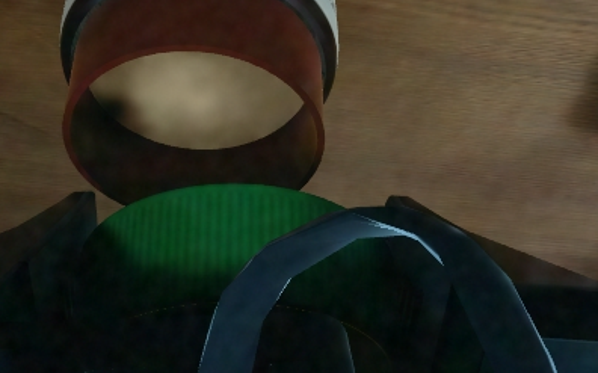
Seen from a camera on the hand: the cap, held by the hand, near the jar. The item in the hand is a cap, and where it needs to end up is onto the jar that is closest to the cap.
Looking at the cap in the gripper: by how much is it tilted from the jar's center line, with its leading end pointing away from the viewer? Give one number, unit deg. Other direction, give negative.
-1

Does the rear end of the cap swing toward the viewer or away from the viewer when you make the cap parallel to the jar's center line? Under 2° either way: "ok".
ok

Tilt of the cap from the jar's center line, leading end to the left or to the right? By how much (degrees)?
left, 1°

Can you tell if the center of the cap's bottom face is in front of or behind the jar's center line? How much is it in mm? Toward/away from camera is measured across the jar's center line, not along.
behind, 9.9 mm

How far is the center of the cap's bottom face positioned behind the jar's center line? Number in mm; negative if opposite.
9.9

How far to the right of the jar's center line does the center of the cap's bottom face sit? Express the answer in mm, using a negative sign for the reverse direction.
10.8

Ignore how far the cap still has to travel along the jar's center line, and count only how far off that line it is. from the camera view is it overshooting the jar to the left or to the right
to the right
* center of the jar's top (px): [193, 144]
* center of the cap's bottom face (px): [236, 279]
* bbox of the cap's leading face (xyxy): [78, 182, 394, 351]
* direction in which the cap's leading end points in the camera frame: [0.02, -0.84, 0.55]
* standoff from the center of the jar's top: 29.3 mm
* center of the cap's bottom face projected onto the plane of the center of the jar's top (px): [239, 175]
